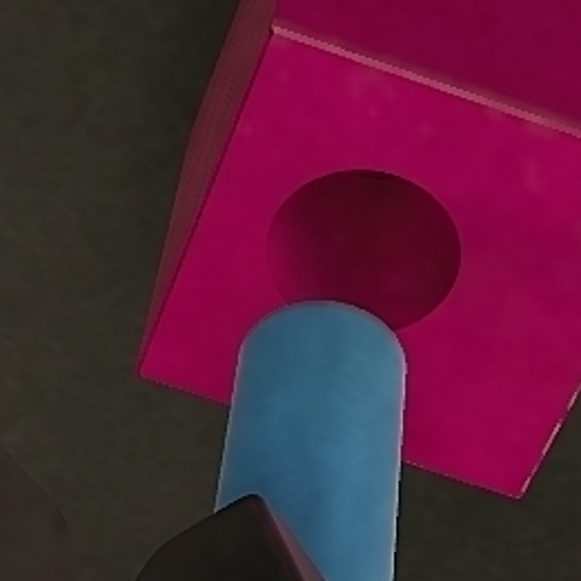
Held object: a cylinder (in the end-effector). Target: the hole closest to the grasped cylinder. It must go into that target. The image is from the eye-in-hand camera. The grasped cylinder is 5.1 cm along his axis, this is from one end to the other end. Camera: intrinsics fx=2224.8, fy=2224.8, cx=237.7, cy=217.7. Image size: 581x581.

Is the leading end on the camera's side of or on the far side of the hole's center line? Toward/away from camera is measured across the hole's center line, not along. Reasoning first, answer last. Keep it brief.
Leading end at x=322, y=363, hole at x=362, y=254
Gap along the axis ≈ 22.5 mm
Pushed straight in, it lands at x=338, y=231
Its miss has a component of 20.2 px towards the camera
Scale that way ≈ 7.86 px/mm
Offset = 20.2 / 7.86 = 2.6 mm
Answer: Camera's side

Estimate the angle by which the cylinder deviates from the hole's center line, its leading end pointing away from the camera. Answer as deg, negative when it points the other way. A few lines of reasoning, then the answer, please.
If it were straight, the cylinder would be seen about 38° from end-on
It's seen about 39° from end-on
Its rear end leans 39 - 38 = 1° away from the camera, so its leading end points towards the camera
Answer: -1

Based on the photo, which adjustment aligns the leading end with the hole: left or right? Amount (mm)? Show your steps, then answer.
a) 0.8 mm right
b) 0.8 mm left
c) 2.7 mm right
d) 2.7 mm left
Leading end at x=322, y=363, hole at x=362, y=254
Gap along the axis ≈ 22.5 mm
Pushed straight in, it lands at x=338, y=231
Its miss has a component of 26.1 px left
Scale that way ≈ 9.6 px/mm
Offset = 26.1 / 9.6 = 2.7 mm
Answer: c

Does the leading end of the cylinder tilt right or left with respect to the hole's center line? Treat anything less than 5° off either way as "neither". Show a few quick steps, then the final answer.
Leading end at x=322, y=363
20 mm back along its center line: x=307, y=505
If it were straight, that would be at x=306, y=502
The difference has a component of 1.5 px right
At about 11.32 px/mm, that's 1.5 / 11.32 = 0.1 mm
Its rear end leans asin(0.1 / 20) = 0° that way
Answer: neither
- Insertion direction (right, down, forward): [0.10, -0.56, 0.82]
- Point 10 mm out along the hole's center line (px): x=356, y=310
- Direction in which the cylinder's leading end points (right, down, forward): [0.10, -0.58, 0.81]
